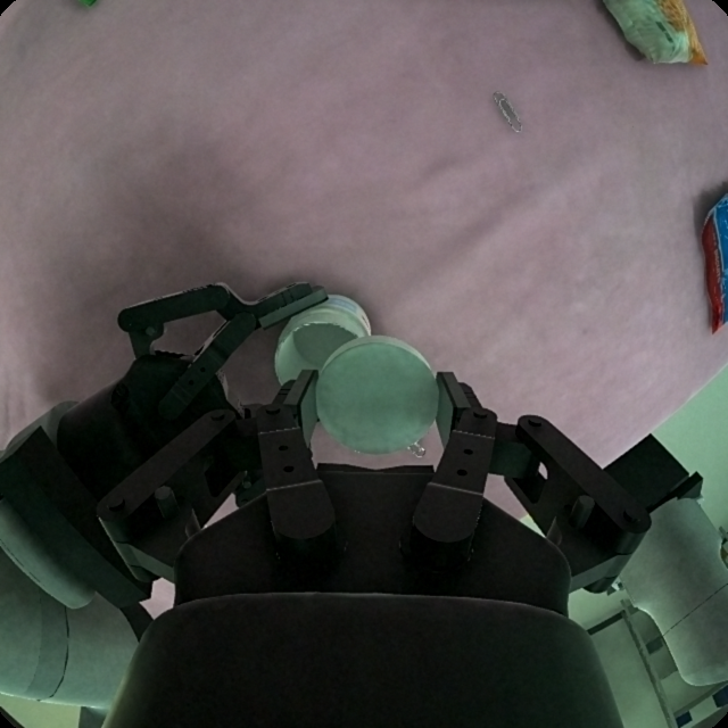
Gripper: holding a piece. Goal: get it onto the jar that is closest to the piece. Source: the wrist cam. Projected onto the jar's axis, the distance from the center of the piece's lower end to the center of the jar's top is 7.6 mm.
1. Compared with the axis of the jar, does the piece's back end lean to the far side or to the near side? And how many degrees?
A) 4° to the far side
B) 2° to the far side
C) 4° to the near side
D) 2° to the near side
C
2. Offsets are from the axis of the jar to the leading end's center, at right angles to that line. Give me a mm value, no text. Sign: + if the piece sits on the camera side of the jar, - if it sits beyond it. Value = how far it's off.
-7.5
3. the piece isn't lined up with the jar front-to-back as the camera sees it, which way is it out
back, away from the camera
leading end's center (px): (376, 391)
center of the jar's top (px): (320, 366)
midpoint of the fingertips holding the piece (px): (377, 393)
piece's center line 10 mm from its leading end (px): (376, 400)
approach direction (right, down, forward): [-0.01, -0.42, 0.91]
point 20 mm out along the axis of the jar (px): (316, 386)
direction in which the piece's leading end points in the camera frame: [0.05, -0.35, 0.94]
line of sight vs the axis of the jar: 26°
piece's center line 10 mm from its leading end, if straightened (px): (377, 402)
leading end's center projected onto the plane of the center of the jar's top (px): (375, 383)
